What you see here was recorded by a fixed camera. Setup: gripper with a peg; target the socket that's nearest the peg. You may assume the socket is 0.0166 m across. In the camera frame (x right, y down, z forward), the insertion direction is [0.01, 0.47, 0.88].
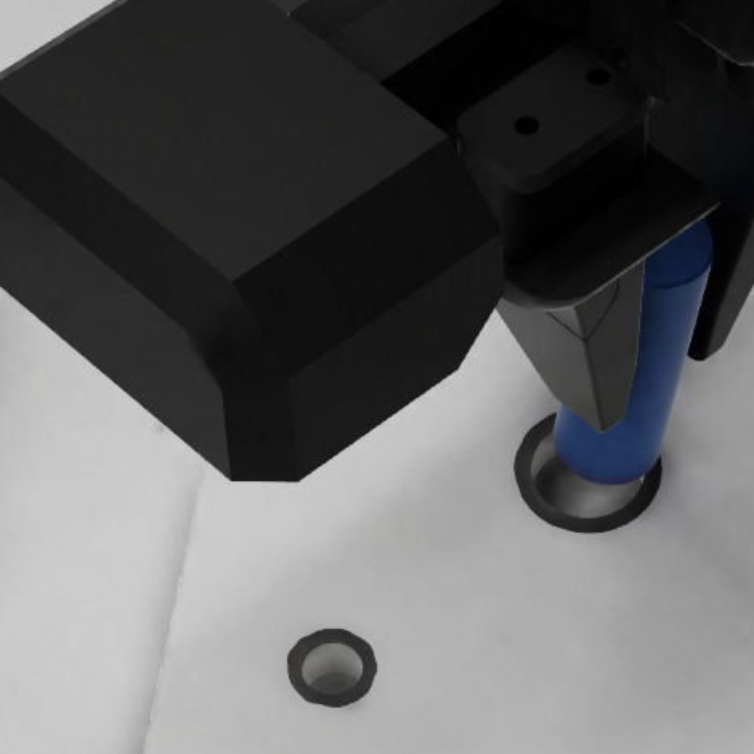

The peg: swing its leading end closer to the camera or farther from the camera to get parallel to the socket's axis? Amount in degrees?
Farther, 3.1°
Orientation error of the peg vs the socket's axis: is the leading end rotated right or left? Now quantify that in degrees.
Left, 6.7°
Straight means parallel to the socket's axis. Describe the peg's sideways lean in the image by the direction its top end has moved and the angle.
Right, 6.7°
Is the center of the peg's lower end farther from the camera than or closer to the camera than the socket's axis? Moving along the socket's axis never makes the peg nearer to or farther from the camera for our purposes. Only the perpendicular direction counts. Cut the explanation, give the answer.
Farther
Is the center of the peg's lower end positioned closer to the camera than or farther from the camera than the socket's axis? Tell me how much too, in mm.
Farther, 3.4 mm
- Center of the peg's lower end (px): (606, 441)
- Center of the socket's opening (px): (587, 468)
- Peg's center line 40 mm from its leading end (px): (643, 284)
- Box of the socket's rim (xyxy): [531, 419, 644, 517]
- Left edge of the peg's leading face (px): (552, 436)
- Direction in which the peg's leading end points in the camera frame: [-0.11, 0.51, 0.85]
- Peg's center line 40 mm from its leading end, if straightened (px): (609, 295)
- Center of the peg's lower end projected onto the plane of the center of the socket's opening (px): (606, 448)
